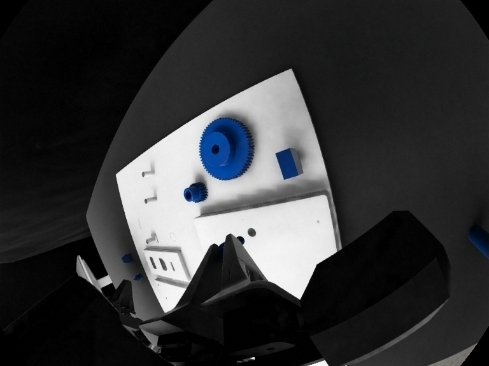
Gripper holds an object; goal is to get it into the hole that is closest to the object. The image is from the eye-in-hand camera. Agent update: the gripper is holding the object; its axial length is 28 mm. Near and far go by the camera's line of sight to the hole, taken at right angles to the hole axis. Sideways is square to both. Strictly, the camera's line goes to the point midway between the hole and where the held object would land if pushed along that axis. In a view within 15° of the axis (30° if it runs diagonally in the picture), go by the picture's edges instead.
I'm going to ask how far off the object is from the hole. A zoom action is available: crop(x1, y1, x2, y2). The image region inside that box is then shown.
crop(190, 190, 290, 290)
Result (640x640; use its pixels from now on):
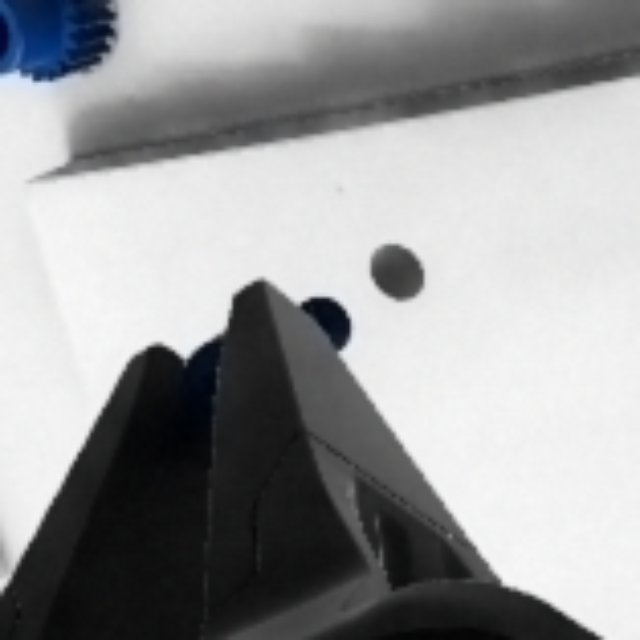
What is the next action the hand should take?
Tilt the object's back end 14 degrees further from the camera, pivoting on its leading end. Shift the object 3.0 mm further from the camera. Then guide it straight in.
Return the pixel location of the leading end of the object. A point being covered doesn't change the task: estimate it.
[323, 325]
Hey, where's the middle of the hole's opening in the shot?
[396, 272]
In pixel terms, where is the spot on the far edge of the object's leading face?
[301, 341]
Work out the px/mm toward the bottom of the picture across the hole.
6.7
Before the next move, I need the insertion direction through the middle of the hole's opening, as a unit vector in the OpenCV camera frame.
[0.51, -0.15, 0.85]
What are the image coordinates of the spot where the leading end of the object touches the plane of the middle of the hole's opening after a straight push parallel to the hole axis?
[408, 261]
